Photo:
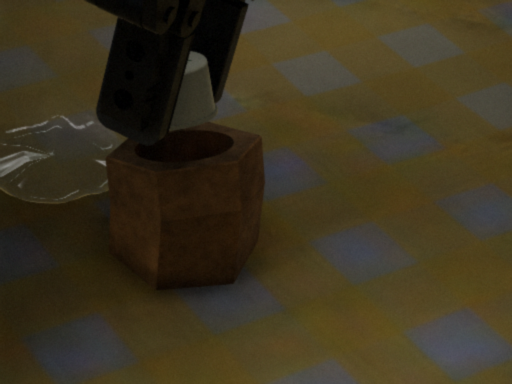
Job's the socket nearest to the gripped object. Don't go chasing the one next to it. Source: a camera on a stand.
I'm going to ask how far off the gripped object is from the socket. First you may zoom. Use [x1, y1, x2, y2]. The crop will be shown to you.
[60, 30, 290, 260]
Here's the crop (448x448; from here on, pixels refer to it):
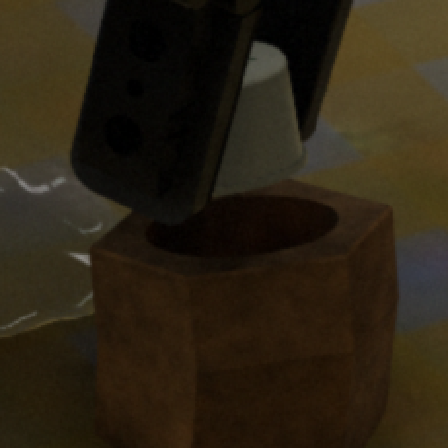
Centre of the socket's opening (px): x=241, y=225
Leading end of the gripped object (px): x=210, y=168
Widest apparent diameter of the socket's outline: 193 px
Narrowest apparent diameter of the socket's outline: 60 px
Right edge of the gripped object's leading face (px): x=308, y=158
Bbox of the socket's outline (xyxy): [145, 195, 338, 257]
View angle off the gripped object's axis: 73.7 degrees
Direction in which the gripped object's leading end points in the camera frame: [0.09, 0.94, 0.33]
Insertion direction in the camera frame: [0.07, 0.94, 0.34]
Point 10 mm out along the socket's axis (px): x=236, y=168
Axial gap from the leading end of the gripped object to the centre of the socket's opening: 15.4 mm
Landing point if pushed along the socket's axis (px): x=219, y=259
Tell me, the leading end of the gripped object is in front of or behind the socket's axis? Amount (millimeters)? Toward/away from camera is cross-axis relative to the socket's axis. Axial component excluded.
In front, 16.7 mm
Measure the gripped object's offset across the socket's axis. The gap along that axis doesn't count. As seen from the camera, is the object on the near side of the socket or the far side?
near
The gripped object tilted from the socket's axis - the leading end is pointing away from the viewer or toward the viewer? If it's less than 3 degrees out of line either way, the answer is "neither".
neither
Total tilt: 1.1 degrees
